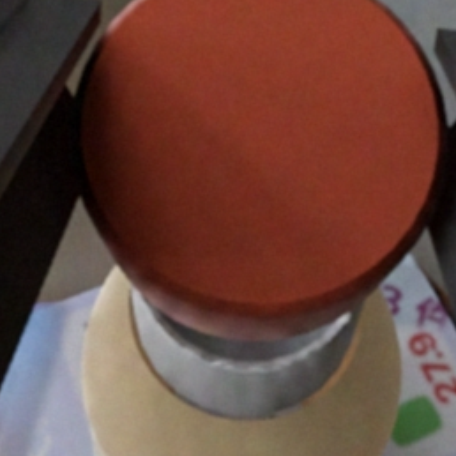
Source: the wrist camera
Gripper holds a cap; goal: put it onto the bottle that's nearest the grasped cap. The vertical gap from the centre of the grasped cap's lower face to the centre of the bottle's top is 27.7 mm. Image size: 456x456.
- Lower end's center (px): [254, 171]
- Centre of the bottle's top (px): [249, 253]
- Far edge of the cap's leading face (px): [266, 24]
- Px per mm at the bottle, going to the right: 6.8
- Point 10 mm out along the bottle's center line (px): [252, 221]
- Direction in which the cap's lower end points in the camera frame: [0.00, 0.42, 0.91]
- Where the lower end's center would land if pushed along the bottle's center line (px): [246, 266]
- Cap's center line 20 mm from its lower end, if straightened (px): [261, 77]
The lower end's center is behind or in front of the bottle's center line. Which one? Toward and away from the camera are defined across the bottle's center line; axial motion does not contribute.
In front
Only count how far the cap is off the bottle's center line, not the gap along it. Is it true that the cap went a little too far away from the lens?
No
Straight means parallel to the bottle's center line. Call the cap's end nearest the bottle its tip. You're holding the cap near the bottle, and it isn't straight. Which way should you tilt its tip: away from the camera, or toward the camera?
toward
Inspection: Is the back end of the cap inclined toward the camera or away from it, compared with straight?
The back end is inclined 14° toward the camera.
